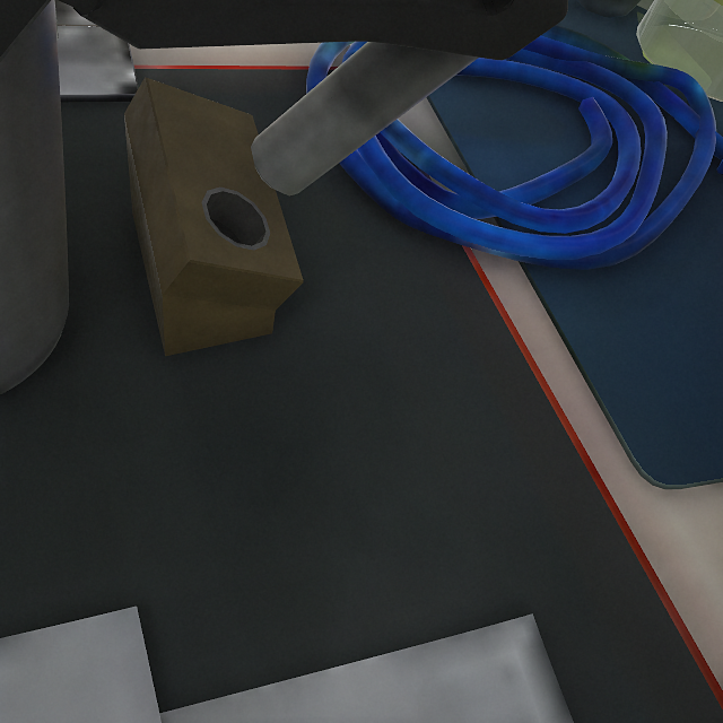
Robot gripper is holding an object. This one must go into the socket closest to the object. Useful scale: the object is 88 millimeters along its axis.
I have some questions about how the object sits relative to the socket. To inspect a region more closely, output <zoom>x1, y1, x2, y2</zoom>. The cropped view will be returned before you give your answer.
<zoom>100, 0, 500, 400</zoom>
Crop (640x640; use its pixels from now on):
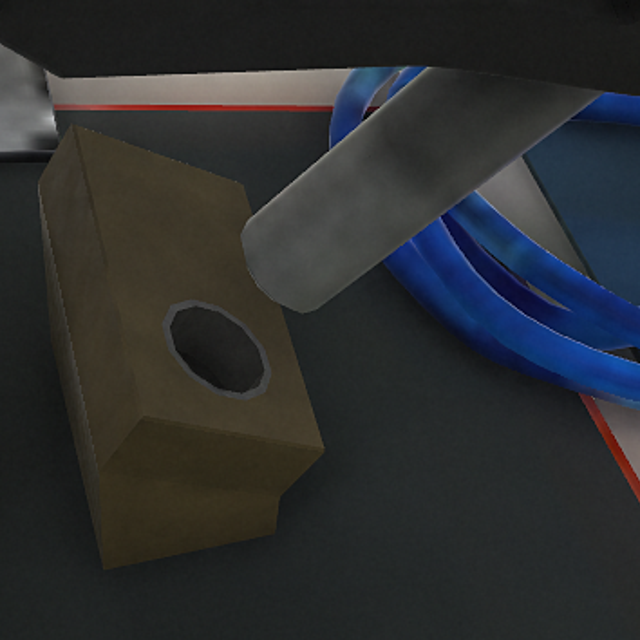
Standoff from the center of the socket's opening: 15.3 mm
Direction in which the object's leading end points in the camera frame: [-0.74, 0.39, 0.55]
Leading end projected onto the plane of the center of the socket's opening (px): (220, 338)
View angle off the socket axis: 52°
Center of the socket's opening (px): (218, 349)
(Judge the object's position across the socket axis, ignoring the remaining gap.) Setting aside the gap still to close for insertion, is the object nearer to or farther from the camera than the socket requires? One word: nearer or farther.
farther
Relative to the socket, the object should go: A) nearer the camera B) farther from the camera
A
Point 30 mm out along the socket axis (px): (328, 214)
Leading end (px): (272, 273)
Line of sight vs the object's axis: 59°
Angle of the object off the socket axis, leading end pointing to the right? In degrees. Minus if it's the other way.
-10
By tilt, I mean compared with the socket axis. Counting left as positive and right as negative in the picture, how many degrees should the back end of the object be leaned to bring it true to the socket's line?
10°
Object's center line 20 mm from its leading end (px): (371, 194)
